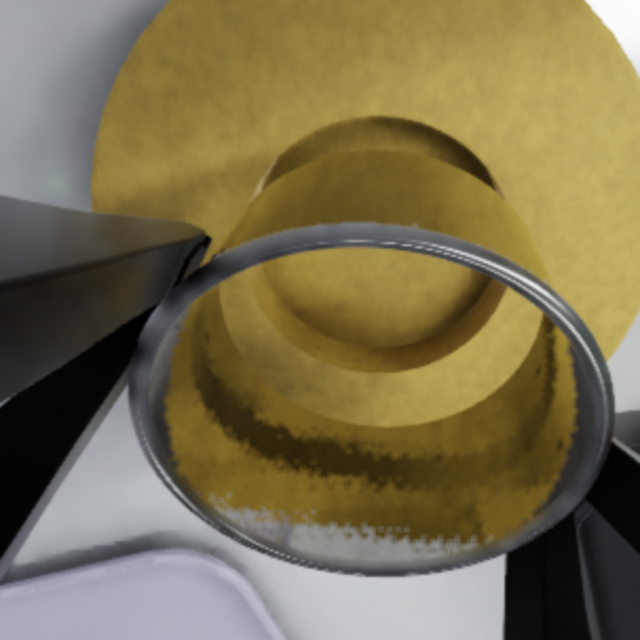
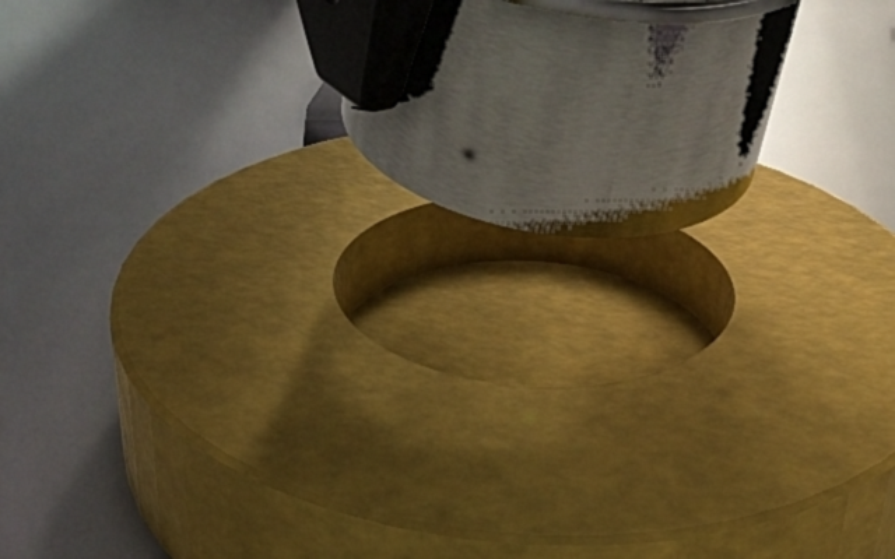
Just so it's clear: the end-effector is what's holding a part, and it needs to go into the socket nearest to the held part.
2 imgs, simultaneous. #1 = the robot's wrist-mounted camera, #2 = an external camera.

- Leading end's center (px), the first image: [380, 312]
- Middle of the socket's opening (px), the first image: [378, 259]
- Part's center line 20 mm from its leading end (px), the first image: [374, 377]
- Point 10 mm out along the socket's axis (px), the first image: [377, 274]
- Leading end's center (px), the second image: [548, 124]
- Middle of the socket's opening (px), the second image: [533, 278]
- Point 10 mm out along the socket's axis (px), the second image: [536, 224]
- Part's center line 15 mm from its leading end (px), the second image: [564, 37]
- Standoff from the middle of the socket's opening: 27.6 mm
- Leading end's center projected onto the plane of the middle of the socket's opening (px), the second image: [540, 278]
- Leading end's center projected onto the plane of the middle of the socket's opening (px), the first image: [380, 263]
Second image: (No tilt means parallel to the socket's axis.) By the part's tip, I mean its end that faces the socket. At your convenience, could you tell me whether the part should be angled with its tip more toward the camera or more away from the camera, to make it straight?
Toward
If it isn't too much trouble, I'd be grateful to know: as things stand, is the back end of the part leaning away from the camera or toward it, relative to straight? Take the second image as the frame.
Toward
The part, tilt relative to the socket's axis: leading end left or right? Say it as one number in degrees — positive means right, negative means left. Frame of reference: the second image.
-6
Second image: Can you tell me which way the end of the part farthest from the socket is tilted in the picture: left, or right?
Right
